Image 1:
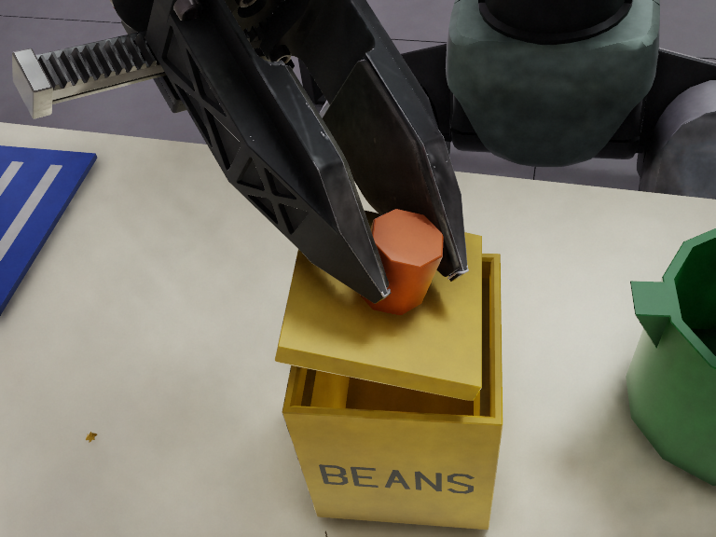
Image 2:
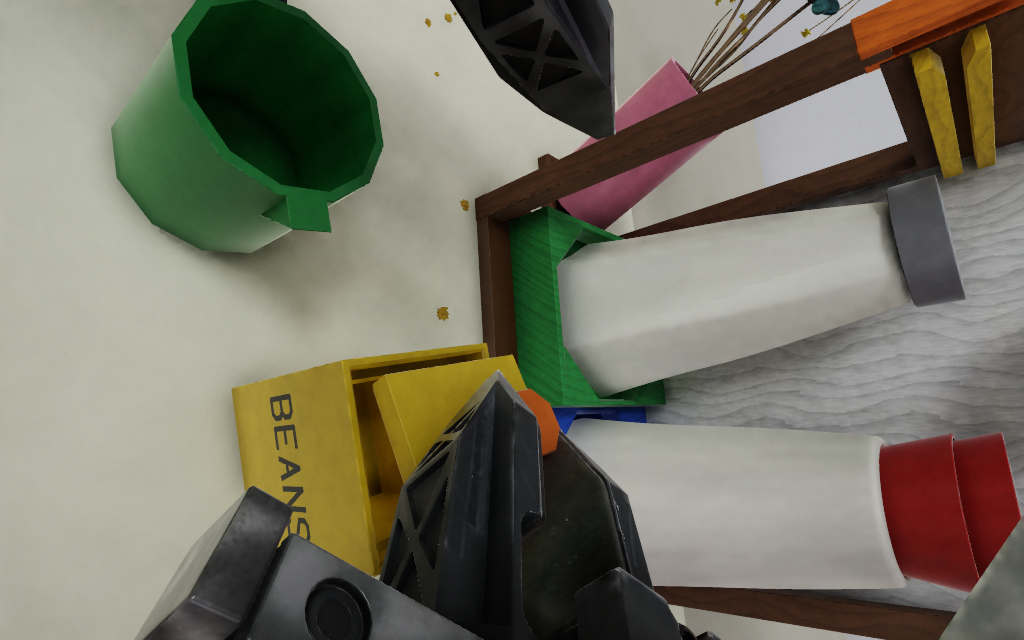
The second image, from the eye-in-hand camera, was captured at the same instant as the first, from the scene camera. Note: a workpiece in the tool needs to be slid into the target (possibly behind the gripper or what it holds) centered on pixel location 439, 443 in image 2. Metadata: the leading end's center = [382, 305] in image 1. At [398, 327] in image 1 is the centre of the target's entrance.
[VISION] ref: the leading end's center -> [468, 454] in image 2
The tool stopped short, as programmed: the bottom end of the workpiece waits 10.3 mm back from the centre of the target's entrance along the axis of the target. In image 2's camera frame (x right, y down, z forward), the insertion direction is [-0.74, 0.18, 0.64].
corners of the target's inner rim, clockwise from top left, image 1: [319, 253], [492, 258], [493, 416], [291, 405]
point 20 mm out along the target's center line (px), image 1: [394, 278]
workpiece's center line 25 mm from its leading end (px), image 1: [407, 239]
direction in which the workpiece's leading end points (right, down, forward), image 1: [-0.20, 0.61, 0.76]
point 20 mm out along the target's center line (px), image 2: [490, 439]
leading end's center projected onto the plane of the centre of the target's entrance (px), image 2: [442, 455]
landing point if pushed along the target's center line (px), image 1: [384, 329]

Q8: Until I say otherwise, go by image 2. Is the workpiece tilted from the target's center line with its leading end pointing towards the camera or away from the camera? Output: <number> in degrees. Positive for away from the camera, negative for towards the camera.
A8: 4

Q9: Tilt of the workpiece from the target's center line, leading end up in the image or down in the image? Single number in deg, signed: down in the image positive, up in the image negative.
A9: 16

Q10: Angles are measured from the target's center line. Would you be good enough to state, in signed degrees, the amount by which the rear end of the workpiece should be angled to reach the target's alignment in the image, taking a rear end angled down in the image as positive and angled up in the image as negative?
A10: +16°

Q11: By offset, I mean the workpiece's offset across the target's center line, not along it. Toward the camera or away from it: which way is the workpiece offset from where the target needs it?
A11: Away

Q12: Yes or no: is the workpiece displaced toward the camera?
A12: No

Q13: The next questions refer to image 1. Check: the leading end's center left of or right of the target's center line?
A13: left

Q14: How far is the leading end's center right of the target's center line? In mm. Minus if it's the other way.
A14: -4

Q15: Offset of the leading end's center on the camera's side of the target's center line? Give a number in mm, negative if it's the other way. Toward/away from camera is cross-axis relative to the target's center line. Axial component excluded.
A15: 0
